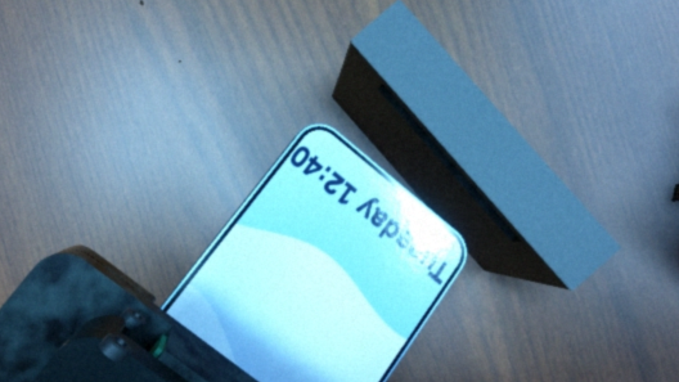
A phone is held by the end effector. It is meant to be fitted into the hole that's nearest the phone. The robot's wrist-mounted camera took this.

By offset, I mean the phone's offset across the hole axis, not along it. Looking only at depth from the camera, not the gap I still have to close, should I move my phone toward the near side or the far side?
Toward the far side.
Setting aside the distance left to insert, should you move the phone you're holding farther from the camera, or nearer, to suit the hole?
Farther
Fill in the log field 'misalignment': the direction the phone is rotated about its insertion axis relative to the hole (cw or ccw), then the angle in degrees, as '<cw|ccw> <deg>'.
cw 8
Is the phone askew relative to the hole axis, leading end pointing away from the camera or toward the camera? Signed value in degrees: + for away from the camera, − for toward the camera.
7
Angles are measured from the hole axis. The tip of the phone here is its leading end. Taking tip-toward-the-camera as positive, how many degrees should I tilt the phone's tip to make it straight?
7 degrees
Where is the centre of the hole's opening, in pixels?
(447, 163)
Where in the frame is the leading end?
(393, 182)
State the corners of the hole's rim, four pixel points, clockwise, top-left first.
(381, 82), (522, 242), (511, 241), (377, 89)
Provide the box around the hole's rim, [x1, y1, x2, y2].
[377, 82, 522, 242]
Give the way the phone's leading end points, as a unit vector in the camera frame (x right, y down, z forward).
[0.60, -0.78, 0.19]
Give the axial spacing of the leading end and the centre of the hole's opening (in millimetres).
21.9 mm
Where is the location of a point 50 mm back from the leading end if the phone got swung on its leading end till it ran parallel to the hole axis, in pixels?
(288, 274)
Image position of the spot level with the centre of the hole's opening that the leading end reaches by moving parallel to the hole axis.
(439, 143)
